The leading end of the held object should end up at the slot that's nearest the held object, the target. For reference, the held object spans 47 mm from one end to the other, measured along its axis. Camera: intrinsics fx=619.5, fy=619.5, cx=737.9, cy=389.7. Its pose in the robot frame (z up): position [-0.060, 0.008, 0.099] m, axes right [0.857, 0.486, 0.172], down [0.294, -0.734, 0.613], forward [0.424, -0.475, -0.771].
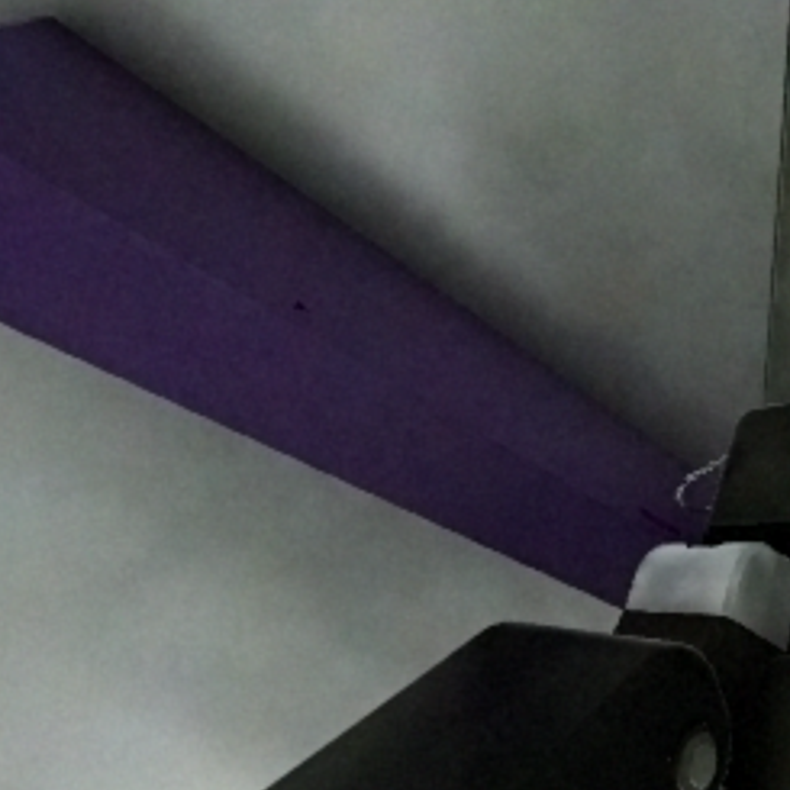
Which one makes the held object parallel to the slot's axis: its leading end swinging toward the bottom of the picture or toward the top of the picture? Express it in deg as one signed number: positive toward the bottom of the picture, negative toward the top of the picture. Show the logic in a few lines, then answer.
Leading end at [681, 506]
10 mm back along its center line: [726, 481]
If it were straight, that would be at [723, 476]
The difference has a component of 6.4 px toward the bottom of the picture
At about 5.75 px/mm, that's 6.4 / 5.75 = 1.1 mm
Its rear end leans asin(1.1 / 10) = 6° that way, so its leading end points toward the top of the picture
Final answer: +6
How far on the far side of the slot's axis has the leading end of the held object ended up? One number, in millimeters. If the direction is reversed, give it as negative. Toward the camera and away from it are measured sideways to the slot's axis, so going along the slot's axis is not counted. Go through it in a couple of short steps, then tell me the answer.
Leading end at [681, 506], slot at [662, 523]
Gap along the axis ≈ 6.4 mm
Pushed straight in, it lands at [655, 524]
Its miss has a component of 6.4 px to the near side
Scale that way ≈ 2.77 px/mm
Offset = 6.4 / 2.77 = 2.3 mm
Final answer: -2.3
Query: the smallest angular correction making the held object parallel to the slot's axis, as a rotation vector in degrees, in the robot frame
[-3, 1, 5]
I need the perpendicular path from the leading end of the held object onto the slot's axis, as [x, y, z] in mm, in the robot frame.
[1.9, -0.7, -1.3]
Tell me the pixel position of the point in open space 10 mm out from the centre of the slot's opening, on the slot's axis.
[702, 495]
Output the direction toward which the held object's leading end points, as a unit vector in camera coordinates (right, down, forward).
[-0.83, 0.49, 0.28]
